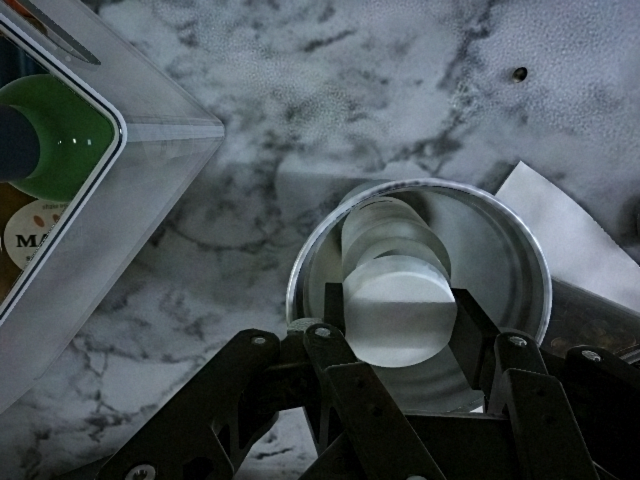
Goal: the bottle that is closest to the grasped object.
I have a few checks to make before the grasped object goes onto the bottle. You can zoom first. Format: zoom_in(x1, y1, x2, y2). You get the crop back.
zoom_in(260, 200, 480, 420)
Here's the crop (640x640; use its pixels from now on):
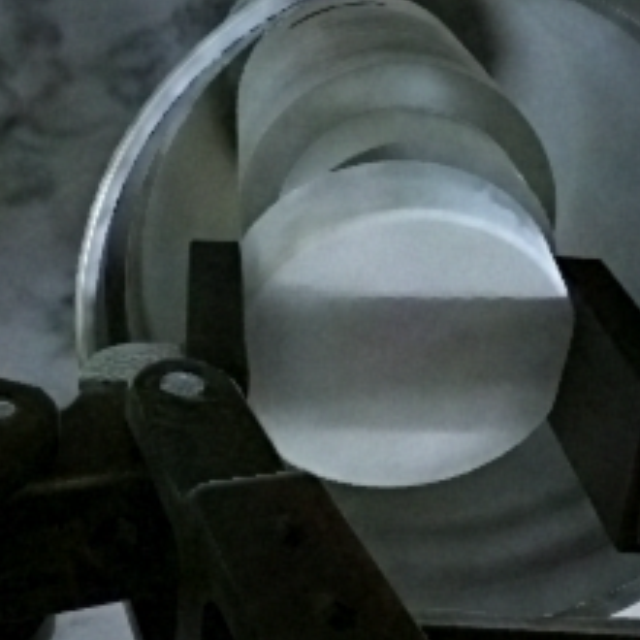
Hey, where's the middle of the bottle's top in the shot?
x=415, y=272
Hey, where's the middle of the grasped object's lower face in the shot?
x=386, y=302
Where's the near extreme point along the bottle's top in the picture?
x=374, y=145
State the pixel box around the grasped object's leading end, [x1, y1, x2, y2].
[220, 158, 553, 427]
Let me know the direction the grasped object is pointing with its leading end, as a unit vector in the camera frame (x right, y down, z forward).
[0.01, -0.46, 0.89]
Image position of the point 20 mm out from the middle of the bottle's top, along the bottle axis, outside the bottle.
x=438, y=334
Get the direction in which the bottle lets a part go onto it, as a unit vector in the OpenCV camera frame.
[0.05, -0.27, 0.96]
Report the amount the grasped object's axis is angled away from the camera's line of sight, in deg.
37.5
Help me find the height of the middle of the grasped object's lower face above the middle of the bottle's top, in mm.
6.0
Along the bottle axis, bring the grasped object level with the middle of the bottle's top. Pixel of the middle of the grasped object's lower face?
x=381, y=284
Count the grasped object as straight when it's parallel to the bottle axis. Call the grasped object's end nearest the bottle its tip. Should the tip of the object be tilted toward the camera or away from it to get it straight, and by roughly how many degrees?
Away from the camera, 11.8°
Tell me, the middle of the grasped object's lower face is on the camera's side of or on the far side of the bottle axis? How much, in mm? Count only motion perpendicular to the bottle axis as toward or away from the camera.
0.3 mm to the far side
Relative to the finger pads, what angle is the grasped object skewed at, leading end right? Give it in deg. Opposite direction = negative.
-0.8
